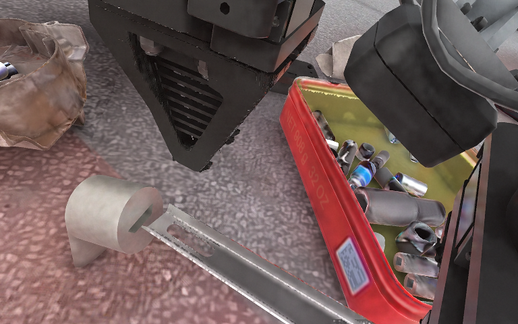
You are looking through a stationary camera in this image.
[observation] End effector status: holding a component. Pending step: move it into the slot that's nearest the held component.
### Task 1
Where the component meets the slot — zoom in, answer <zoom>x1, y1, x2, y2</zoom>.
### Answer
<zoom>120, 140, 300, 320</zoom>
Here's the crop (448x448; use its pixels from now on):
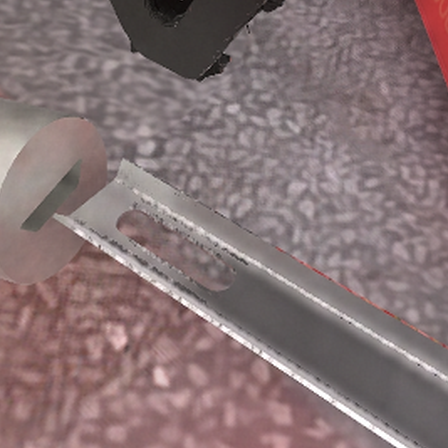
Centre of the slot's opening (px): (55, 199)
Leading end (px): (91, 192)
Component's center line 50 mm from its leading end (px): (260, 297)
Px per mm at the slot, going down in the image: 4.5
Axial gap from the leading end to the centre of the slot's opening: 6.9 mm
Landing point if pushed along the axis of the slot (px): (67, 185)
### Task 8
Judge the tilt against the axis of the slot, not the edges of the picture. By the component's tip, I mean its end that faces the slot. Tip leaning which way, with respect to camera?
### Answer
Away from the camera.
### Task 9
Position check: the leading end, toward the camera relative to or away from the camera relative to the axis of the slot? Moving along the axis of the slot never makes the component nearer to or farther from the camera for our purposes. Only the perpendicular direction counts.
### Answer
Away
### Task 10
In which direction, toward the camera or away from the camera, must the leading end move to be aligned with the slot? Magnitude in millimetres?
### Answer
Toward, 2.6 mm
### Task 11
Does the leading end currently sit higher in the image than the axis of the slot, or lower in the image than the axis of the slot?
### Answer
Higher
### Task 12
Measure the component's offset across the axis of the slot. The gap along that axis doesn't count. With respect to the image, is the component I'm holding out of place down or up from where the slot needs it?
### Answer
up
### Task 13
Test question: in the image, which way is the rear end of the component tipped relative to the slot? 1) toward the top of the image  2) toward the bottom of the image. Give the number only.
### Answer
2
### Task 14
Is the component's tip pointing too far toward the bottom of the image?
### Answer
No
